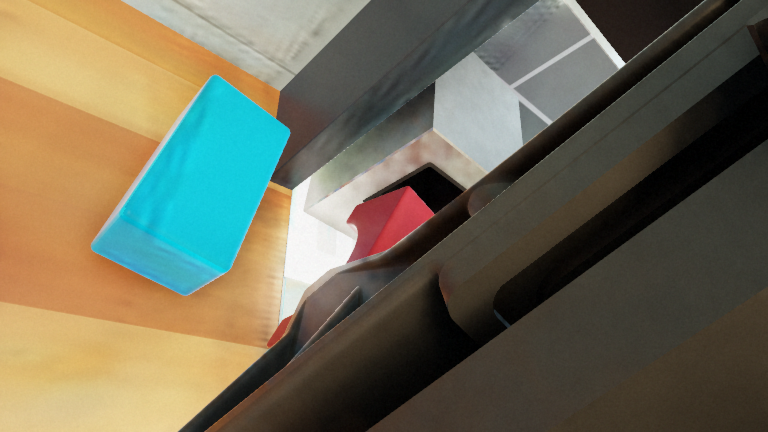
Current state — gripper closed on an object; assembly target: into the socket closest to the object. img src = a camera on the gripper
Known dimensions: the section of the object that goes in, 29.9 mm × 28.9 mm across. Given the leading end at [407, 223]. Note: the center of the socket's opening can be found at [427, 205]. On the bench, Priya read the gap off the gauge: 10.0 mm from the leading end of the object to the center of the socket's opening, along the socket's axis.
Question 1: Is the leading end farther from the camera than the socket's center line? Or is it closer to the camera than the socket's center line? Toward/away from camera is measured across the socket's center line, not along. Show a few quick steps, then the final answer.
Leading end at [407, 223], socket at [427, 205]
Gap along the axis ≈ 10.0 mm
Pushed straight in, it lands at [409, 201]
Its miss has a component of 3.2 px closer to the camera
Scale that way ≈ 1.6 px/mm
Offset = 3.2 / 1.6 = 2.0 mm
=> closer

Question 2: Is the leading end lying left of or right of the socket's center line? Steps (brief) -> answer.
Leading end at [407, 223], socket at [427, 205]
Gap along the axis ≈ 10.0 mm
Pushed straight in, it lands at [409, 201]
Its miss has a component of 18.0 px left
Scale that way ≈ 2.7 px/mm
Offset = 18.0 / 2.7 = 6.7 mm
=> left

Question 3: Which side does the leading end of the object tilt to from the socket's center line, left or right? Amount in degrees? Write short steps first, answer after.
Leading end at [407, 223]
10 mm back along its center line: [396, 244]
If it were straight, that would be at [406, 247]
The difference has a component of 9.4 px left
At about 2.89 px/mm, that's 9.4 / 2.89 = 3.3 mm
Its rear end leans asin(3.3 / 10) = 19° that way, so its leading end points right
=> 19° right

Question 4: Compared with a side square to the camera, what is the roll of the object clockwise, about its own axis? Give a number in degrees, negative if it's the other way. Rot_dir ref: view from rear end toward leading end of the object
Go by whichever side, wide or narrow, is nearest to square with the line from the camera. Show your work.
Across its leading end, its midline runs from [381, 194] to [433, 250]
Square to the camera, that would run from [371, 204] to [445, 243]
So it's rolled about 30° clockwise
=> 30
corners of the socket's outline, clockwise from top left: [368, 201], [429, 166], [488, 209], [425, 237]
